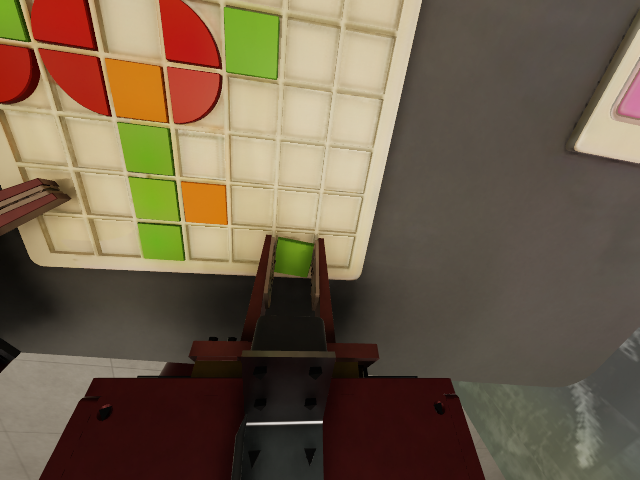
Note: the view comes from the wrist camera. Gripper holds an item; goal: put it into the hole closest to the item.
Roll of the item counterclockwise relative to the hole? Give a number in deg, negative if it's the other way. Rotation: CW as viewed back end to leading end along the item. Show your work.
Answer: Across its leading end, its midline runs from (274, 253) to (311, 259)
Matched to the hole, that would run from (274, 254) to (311, 257)
So it's rolled about 7° clockwise
=> -7

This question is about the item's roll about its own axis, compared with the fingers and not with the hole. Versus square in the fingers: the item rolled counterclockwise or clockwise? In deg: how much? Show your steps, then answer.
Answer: Across its leading end, its midline runs from (274, 253) to (311, 259)
Square in the fingers, that would run from (274, 255) to (311, 257)
So it's rolled about 8° clockwise
=> clockwise, 8°

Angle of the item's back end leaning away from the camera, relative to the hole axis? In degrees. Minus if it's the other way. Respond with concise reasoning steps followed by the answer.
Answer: Leading end at (293, 256)
10 mm back along its center line: (292, 263)
If it were straight, that would be at (292, 263)
The difference has a component of 0.3 px farther from the camera
At about 1.29 px/mm, that's 0.3 / 1.29 = 0.2 mm
Its back end leans asin(0.2 / 10) = 1° that way, so its leading end points closer to the camera
=> +1

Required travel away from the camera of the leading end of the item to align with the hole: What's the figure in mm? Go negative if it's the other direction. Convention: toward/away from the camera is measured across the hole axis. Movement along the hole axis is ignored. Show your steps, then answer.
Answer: Leading end at (293, 256), hole at (293, 249)
Gap along the axis ≈ 0.7 mm
Pushed straight in, it lands at (293, 255)
Its miss has a component of 6.2 px farther from the camera
Scale that way ≈ 1.25 px/mm
Offset = 6.2 / 1.25 = 5.0 mm
=> -5.0

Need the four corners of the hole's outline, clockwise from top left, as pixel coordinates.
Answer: (275, 230), (314, 234), (310, 267), (273, 264)
